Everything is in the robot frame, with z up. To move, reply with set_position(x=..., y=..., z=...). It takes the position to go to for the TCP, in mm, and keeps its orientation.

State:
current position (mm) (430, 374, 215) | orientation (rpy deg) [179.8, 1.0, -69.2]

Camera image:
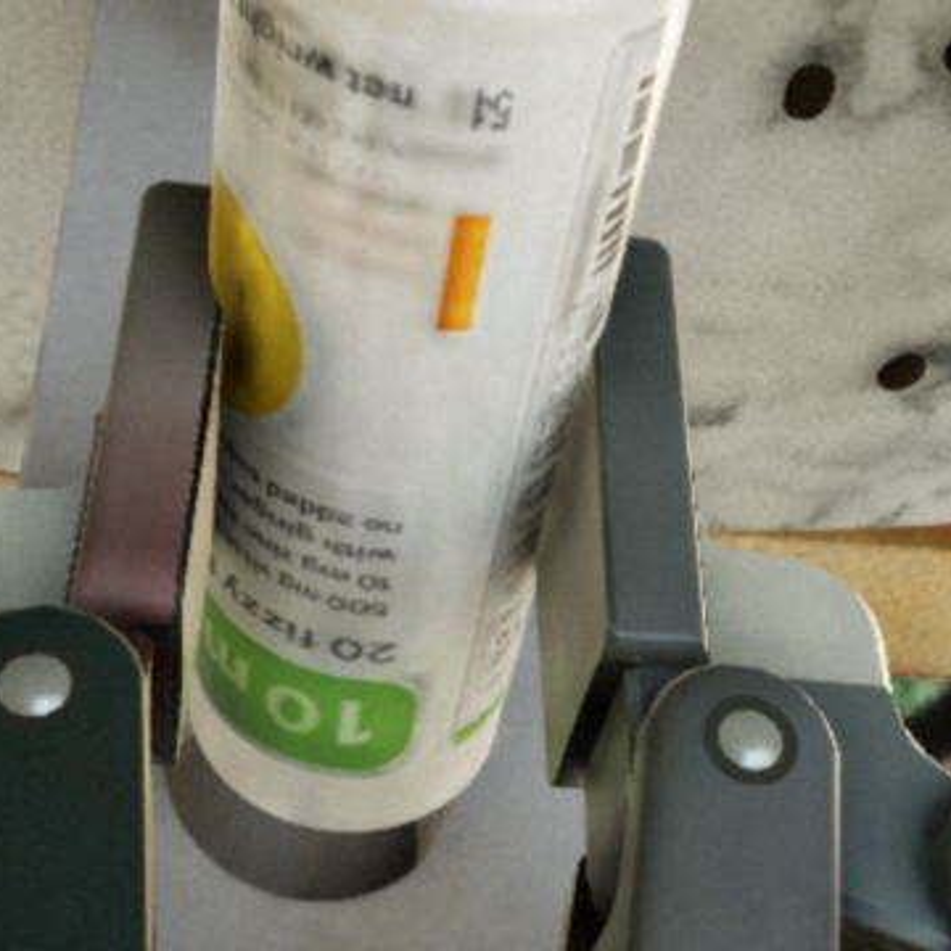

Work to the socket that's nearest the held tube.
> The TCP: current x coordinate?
430 mm
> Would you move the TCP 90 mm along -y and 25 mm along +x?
set_position(x=455, y=284, z=215)
